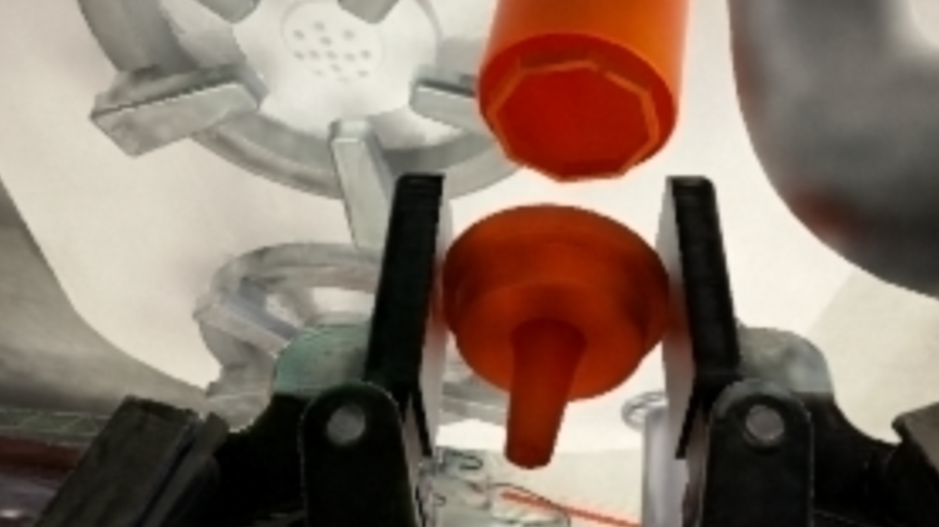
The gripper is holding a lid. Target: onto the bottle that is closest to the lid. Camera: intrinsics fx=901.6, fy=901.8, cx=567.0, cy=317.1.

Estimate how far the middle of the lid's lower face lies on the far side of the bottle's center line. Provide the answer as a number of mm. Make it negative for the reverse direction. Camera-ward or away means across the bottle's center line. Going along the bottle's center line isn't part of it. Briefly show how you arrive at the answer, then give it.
Leading end at (555, 288), bottle at (572, 127)
Gap along the axis ≈ 31.5 mm
Pushed straight on, it lands at (570, 138)
Its miss has a component of 11.1 px farther from the camera
Scale that way ≈ 4.18 px/mm
Offset = 11.1 / 4.18 = 2.7 mm
Final answer: 2.7
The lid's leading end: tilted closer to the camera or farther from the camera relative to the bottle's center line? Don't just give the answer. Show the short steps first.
If it were straight, the lid would be seen about 55° from end-on
It's seen about 45° from end-on
Its tail end leans 55 - 45 = 10° closer to the camera, so its leading end points farther from the camera
Final answer: farther
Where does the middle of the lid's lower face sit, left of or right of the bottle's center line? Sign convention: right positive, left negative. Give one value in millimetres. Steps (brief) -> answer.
Leading end at (555, 288), bottle at (572, 127)
Gap along the axis ≈ 31.5 mm
Pushed straight on, it lands at (570, 138)
Its miss has a component of 0.4 px left
Scale that way ≈ 5.85 px/mm
Offset = 0.4 / 5.85 = 0.1 mm
Final answer: -0.1
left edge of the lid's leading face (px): (441, 277)
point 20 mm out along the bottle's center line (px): (563, 219)
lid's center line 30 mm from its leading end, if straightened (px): (537, 469)
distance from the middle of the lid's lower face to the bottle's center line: 2.7 mm
